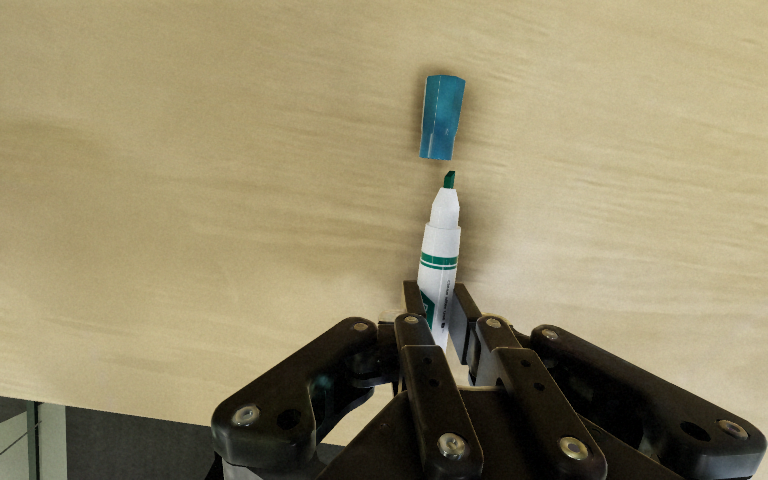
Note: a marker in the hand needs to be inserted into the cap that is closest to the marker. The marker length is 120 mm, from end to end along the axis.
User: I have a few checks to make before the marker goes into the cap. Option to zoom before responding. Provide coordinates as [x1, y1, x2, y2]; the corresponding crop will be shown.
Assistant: [390, 140, 500, 250]
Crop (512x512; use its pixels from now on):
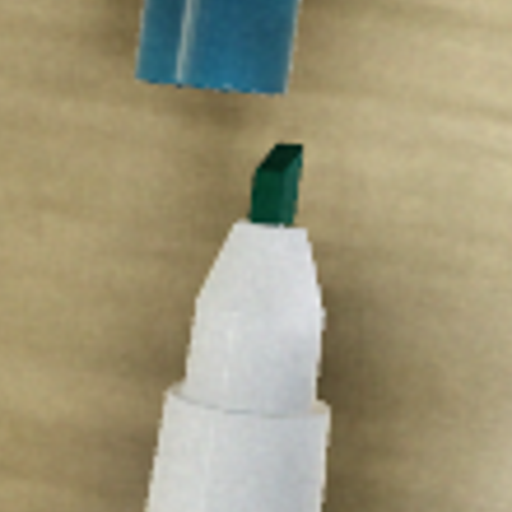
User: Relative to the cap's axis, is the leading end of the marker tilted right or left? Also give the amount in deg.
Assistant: left, 1°
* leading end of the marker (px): (285, 143)
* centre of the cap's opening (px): (209, 88)
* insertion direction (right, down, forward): [0.10, -0.97, -0.23]
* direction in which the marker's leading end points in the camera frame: [0.09, -0.97, -0.25]
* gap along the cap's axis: 4.3 mm
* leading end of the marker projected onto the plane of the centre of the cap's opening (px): (291, 96)
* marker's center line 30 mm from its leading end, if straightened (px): (241, 452)
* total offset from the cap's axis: 8.1 mm
